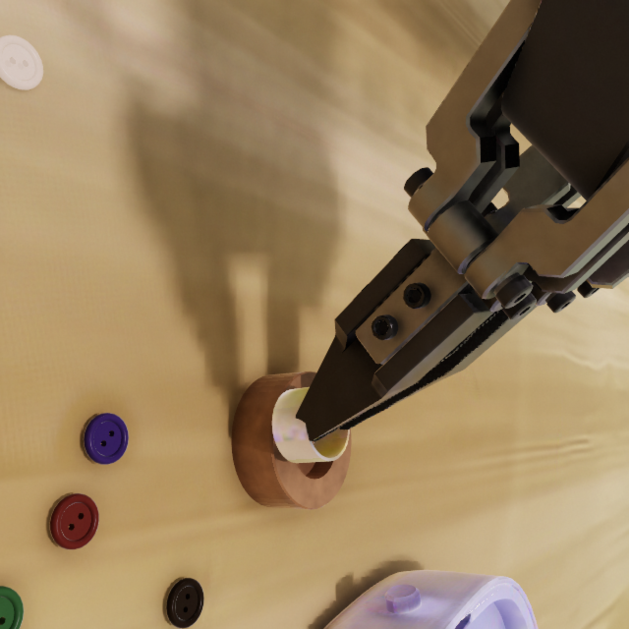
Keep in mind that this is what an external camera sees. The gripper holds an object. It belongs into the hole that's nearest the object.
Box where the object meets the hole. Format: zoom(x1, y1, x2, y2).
zoom(210, 340, 410, 540)
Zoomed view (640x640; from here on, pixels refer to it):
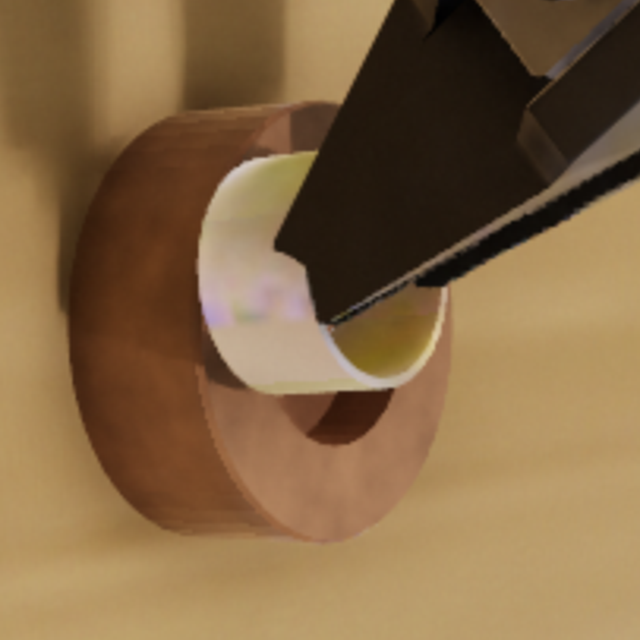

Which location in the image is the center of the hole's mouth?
[336, 318]

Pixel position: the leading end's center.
[274, 275]

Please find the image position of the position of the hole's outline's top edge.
[333, 192]

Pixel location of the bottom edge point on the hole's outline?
[339, 446]

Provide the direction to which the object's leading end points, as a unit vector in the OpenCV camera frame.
[-0.80, 0.17, 0.58]

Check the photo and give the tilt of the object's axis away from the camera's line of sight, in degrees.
52

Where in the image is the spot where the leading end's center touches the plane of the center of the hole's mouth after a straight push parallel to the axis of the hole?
[241, 276]

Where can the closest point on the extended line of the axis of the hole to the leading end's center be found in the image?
[367, 317]

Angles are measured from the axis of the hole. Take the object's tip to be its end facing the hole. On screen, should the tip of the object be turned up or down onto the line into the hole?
up

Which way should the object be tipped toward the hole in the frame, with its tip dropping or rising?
rising

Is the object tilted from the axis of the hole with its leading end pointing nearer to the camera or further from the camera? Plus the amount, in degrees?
1° further

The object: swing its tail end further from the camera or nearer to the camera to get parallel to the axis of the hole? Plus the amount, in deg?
1° further

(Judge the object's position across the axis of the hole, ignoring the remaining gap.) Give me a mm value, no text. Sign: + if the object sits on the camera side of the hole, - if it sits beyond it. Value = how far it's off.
13.5

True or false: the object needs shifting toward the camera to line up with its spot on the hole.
False
